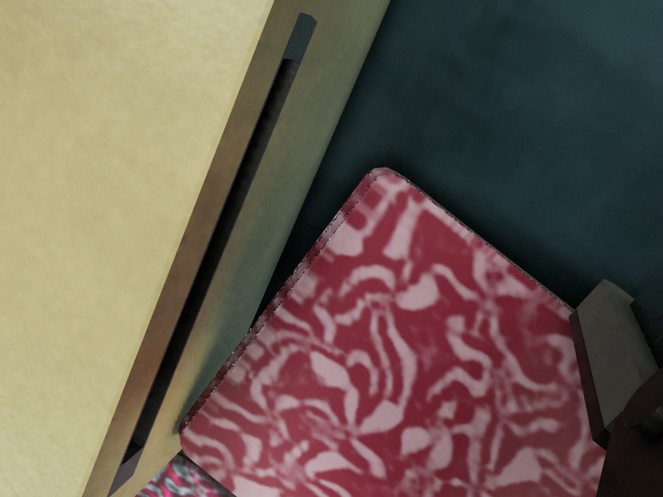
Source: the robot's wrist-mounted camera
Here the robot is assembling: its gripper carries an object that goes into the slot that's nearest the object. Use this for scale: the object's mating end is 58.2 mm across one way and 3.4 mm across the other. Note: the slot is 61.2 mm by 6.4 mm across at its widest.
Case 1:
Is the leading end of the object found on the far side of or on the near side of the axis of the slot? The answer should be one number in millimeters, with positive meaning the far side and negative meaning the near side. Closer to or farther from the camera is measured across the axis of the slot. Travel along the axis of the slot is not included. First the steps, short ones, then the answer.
Leading end at [265, 306], slot at [205, 274]
Gap along the axis ≈ 6.2 mm
Pushed straight in, it lands at [230, 288]
Its miss has a component of 28.1 px to the far side
Scale that way ≈ 1.89 px/mm
Offset = 28.1 / 1.89 = 14.9 mm
Answer: 14.9

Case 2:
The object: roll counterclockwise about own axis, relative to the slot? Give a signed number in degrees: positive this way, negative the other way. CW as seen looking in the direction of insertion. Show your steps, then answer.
Across its leading end, its midline runs from [176, 424] to [368, 171]
Matched to the slot, that would run from [174, 426] to [368, 170]
So it's rolled about 1° counterclockwise
Answer: 1

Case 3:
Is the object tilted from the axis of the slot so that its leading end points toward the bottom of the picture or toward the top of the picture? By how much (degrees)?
Up, 10°

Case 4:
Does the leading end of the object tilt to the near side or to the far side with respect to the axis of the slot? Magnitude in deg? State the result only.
Near side, 8°

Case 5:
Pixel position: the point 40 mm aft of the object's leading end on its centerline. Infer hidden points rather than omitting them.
[473, 472]

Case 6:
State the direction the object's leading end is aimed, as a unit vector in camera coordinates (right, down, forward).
[-0.79, -0.62, 0.03]

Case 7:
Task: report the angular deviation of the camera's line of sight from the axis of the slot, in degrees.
73°

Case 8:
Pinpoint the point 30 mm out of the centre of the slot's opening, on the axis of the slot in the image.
[407, 381]

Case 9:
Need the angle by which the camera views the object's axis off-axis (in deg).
87°

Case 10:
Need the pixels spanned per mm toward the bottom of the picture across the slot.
7.6
